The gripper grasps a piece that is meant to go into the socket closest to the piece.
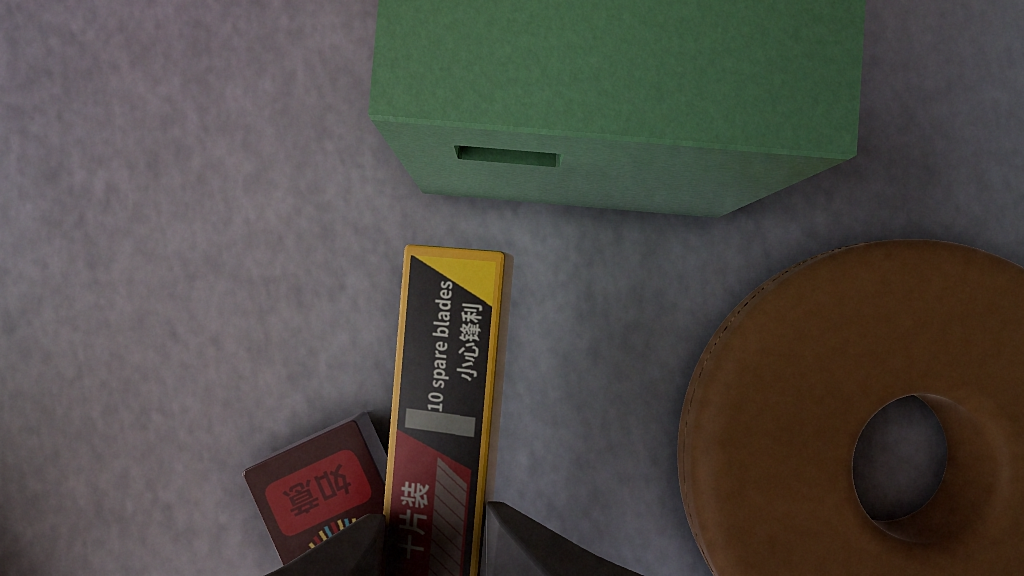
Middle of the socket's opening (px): (508, 156)
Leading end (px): (460, 248)
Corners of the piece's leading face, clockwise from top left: (403, 243), (505, 251), (515, 253), (420, 246)
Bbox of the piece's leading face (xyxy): [403, 243, 515, 253]
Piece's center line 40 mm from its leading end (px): (438, 515)
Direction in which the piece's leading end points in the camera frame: [0.08, -1.00, -0.02]
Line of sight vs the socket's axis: 76°
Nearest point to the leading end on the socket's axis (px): (500, 252)

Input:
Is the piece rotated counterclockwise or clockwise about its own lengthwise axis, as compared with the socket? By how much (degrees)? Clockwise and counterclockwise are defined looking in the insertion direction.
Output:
Counterclockwise, 11°

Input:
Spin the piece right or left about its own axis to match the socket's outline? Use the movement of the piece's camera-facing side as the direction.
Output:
Right

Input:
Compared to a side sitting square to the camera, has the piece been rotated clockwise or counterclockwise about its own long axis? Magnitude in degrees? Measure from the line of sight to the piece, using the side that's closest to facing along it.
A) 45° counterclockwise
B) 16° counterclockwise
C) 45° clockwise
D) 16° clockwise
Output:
B

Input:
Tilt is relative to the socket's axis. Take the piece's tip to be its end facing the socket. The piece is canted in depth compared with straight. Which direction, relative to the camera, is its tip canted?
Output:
Toward the camera

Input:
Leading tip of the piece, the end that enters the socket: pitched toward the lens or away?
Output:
Toward the lens
